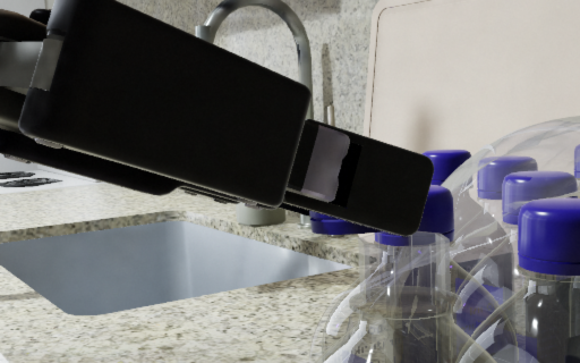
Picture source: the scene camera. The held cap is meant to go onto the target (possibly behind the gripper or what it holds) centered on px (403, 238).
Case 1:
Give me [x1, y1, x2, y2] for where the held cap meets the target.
[240, 73, 530, 363]
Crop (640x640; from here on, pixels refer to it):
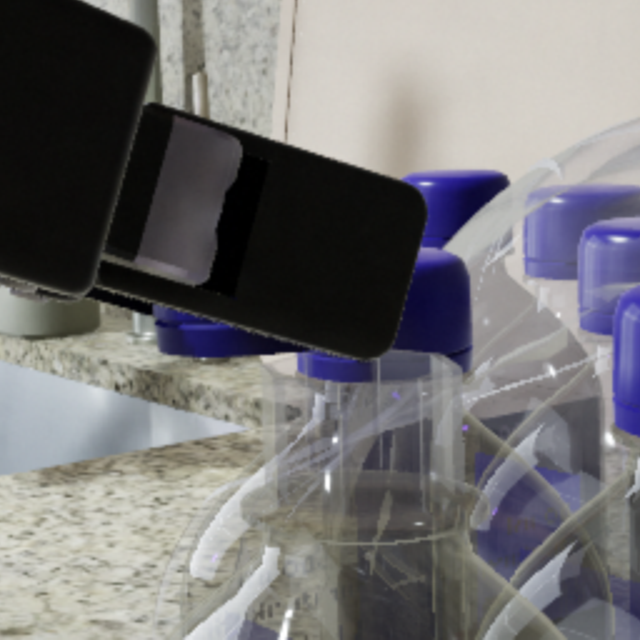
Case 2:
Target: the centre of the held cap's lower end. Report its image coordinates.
x=277, y=339
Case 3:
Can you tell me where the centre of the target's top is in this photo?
x=359, y=365
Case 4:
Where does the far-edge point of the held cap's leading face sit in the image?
x=279, y=327
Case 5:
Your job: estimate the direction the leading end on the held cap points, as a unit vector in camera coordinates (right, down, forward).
[0.09, 0.99, 0.05]
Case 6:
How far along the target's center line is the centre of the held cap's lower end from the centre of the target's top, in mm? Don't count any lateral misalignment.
3.5 mm
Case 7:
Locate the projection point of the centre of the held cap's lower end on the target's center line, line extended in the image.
x=358, y=338
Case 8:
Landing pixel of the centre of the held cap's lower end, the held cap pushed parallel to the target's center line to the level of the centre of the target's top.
x=278, y=366
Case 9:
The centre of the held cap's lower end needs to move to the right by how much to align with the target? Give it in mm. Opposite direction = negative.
10.4
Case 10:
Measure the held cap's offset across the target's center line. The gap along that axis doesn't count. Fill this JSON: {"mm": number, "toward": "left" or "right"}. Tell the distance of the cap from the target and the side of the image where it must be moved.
{"mm": 10.4, "toward": "right"}
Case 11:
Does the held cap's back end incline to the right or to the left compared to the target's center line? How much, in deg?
left, 3.0 deg
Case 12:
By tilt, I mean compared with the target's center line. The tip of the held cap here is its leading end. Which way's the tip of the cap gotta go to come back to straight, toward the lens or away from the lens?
Away
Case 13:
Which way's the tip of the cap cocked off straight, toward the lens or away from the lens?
Toward
